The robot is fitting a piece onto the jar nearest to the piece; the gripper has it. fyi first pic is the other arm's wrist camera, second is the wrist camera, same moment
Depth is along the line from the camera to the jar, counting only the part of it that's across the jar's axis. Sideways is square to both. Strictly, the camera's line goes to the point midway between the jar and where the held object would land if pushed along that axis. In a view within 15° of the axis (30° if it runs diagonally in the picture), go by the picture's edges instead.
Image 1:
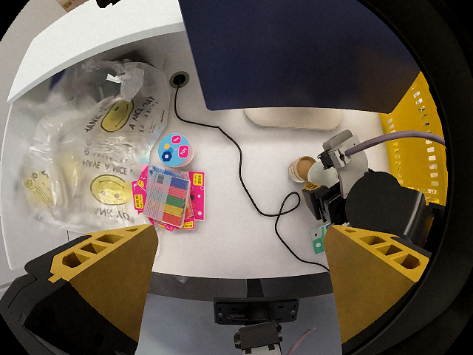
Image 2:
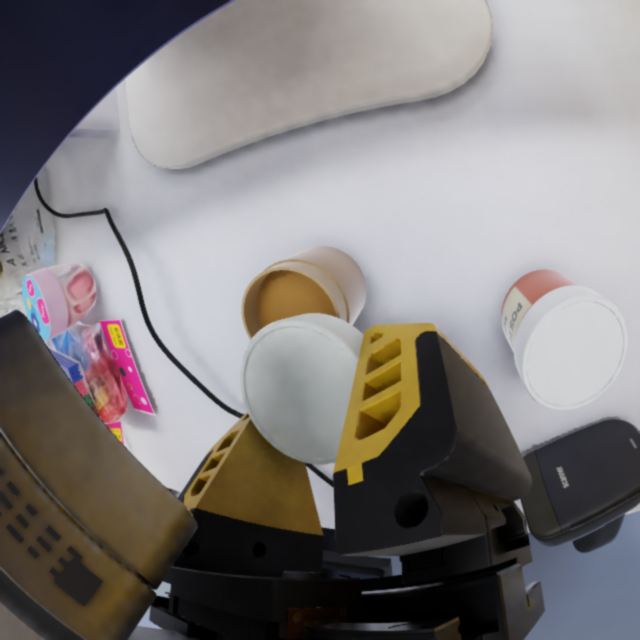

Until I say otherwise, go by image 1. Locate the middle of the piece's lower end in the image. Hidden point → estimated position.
(321, 177)

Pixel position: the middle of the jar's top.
(307, 168)

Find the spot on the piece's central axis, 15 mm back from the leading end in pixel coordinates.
(324, 175)

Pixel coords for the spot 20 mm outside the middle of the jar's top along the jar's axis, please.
(311, 167)

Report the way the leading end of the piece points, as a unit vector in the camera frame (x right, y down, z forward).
[0.14, 0.27, 0.95]

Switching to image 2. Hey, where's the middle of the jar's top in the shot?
(287, 320)

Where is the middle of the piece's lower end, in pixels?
(319, 384)

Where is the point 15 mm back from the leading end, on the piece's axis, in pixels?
(298, 397)

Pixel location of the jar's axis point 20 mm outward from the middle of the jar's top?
(267, 338)

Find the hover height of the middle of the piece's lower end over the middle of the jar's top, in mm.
23.5 mm

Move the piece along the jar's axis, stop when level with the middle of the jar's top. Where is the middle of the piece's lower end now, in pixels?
(336, 356)

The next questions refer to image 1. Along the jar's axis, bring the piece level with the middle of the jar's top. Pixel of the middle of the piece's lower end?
(316, 177)

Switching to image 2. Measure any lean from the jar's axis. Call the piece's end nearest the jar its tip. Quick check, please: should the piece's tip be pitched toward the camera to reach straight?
Yes

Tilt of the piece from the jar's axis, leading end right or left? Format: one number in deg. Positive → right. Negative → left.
14

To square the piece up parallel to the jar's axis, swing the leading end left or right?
Left
